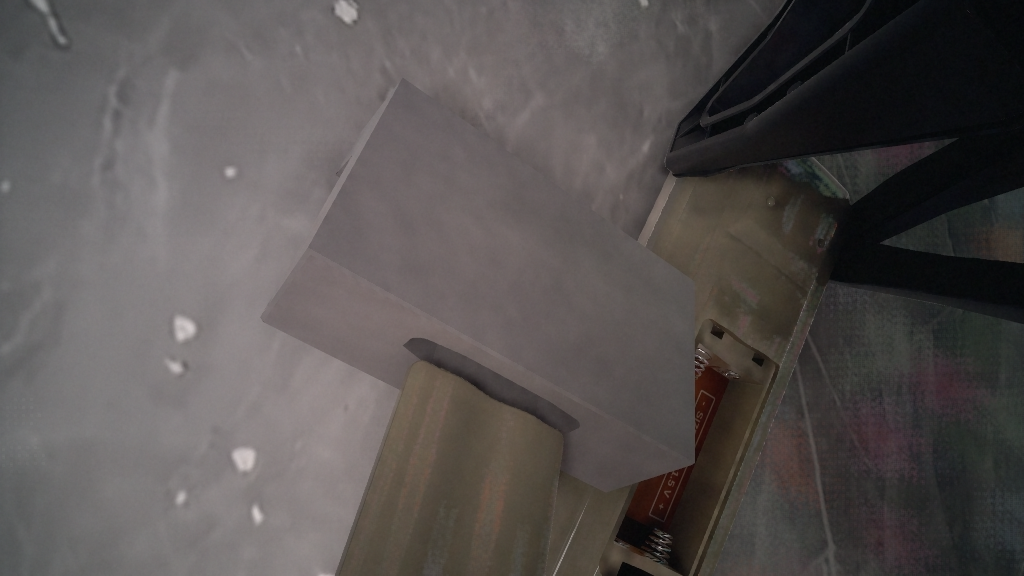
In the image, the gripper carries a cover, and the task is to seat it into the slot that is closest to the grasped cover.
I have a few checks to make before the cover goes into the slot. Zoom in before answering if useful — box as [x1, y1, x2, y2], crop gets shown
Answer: [370, 206, 740, 576]
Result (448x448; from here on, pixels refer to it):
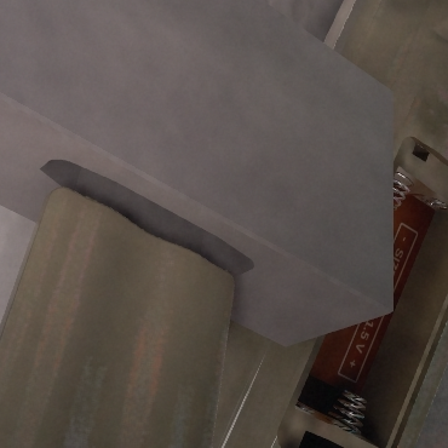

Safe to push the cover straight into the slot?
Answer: Yes. It's lined up and straight, so push it straight in.

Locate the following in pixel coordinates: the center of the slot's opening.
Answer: (153, 220)

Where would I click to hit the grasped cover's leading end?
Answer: (149, 224)

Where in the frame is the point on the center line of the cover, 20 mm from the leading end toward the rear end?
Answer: (106, 405)

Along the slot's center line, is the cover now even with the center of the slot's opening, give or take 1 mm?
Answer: yes

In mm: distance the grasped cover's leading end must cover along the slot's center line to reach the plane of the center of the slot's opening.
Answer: 0.5 mm

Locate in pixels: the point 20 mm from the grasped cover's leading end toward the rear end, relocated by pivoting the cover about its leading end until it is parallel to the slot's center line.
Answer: (105, 405)

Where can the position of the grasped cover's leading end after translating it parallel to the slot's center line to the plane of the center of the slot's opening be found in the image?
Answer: (150, 220)

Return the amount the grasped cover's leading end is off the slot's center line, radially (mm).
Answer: 0.4 mm
